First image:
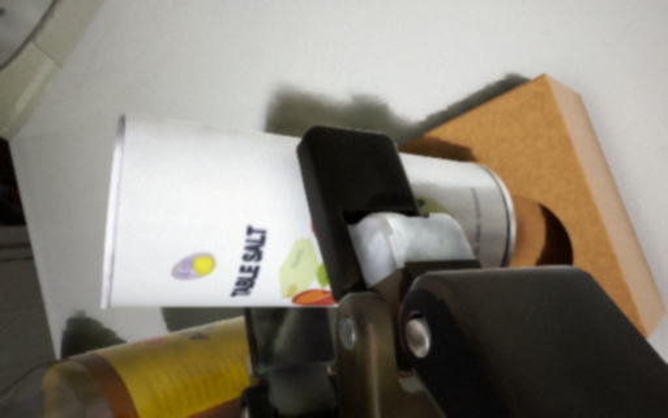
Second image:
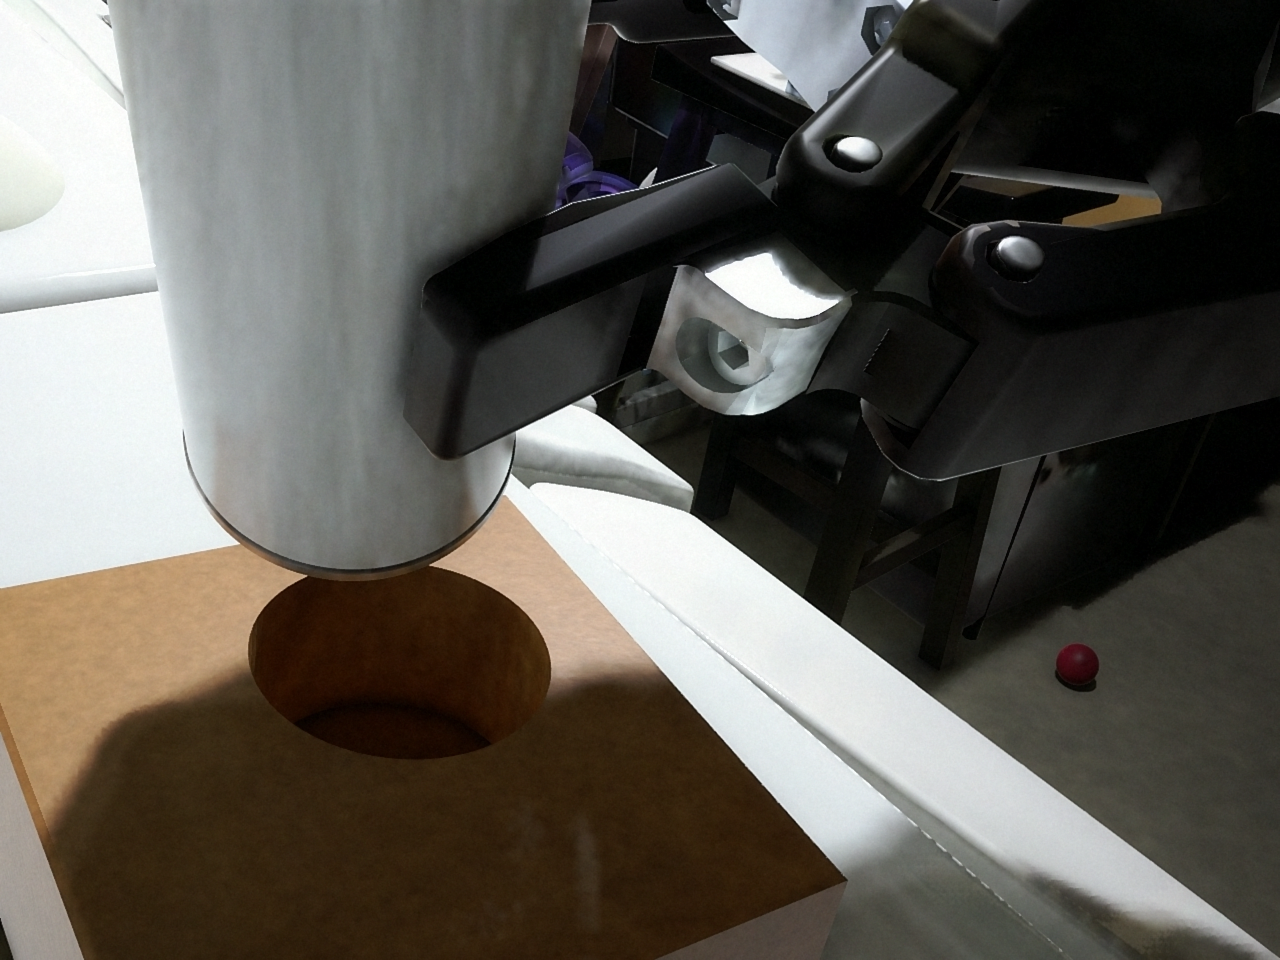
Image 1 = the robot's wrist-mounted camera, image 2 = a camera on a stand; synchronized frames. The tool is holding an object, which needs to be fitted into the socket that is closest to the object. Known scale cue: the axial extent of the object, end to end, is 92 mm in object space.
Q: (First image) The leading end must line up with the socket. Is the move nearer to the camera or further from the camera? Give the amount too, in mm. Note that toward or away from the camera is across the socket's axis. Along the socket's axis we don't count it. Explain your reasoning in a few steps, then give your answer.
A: The first image: leading end at (462, 234), socket at (505, 256)
The second image: leading end at (352, 435), socket at (402, 651)
Let g be the gap along the axis, d the offset away from the first image's camera, and s the offset downward in the first image
s ≈ -9.0 mm
In the first image it looks 9.6 mm out along the axis: 0.36 g + 0.93 d + 0.06 s = 9.6
In the second image it looks 26.3 mm out along the axis: 0.77 g - 0.59 d + 0.24 s = 26.3
Solving: g = 34.9 mm, d = -2.6 mm
Answer: 2.6 mm further
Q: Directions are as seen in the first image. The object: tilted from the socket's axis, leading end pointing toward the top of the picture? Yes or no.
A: no
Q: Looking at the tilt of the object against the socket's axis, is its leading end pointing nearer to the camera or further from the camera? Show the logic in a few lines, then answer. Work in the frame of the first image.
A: Leading end at (462, 234)
50 mm back along its center line: (297, 220)
If it were straight, that would be at (357, 247)
The difference has a component of 69.5 px further from the camera
At about 3.41 px/mm, that's 69.5 / 3.41 = 20.4 mm
Its back end leans asin(20.4 / 50) = 24° that way, so its leading end points nearer to the camera
Answer: nearer
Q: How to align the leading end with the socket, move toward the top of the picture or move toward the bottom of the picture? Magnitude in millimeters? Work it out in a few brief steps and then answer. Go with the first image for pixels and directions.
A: Leading end at (462, 234), socket at (505, 256)
Gap along the axis ≈ 34.7 mm
Pushed straight in, it lands at (507, 228)
Its miss has a component of 26.8 px toward the top of the picture
Scale that way ≈ 2.99 px/mm
Offset = 26.8 / 2.99 = 9.0 mm
Answer: 9.0 mm down
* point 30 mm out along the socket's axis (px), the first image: (467, 265)
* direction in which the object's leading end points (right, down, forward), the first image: [0.91, 0.09, 0.42]
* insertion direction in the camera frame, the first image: [0.63, -0.02, 0.78]
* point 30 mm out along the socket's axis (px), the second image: (423, 471)
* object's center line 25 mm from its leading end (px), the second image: (350, 314)
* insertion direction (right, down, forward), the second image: [-0.18, 0.84, 0.52]
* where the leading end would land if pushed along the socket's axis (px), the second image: (334, 649)
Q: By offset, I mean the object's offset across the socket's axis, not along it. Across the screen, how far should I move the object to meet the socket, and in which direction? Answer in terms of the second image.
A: 9.3 mm to the right
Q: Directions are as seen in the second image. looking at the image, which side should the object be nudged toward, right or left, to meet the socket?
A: right
